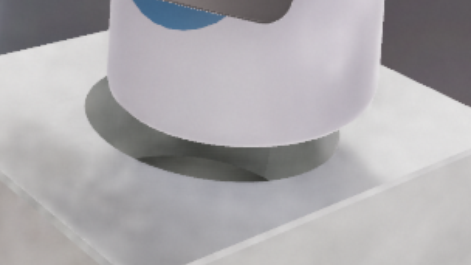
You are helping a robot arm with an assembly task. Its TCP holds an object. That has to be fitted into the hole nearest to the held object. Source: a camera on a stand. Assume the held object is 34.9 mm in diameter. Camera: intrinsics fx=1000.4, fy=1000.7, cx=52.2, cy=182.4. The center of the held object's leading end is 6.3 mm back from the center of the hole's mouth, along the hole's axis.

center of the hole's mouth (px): (210, 115)
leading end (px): (238, 91)
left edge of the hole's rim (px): (86, 95)
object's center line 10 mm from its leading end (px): (242, 20)
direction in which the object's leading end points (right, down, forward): [0.04, 0.86, 0.51]
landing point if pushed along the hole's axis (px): (230, 132)
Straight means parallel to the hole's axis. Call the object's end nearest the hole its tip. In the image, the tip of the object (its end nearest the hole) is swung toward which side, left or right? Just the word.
right
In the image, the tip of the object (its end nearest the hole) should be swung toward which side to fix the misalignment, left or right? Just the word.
left
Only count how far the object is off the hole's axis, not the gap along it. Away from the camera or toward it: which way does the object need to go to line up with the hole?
away
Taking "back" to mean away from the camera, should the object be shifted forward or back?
back
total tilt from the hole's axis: 6 degrees
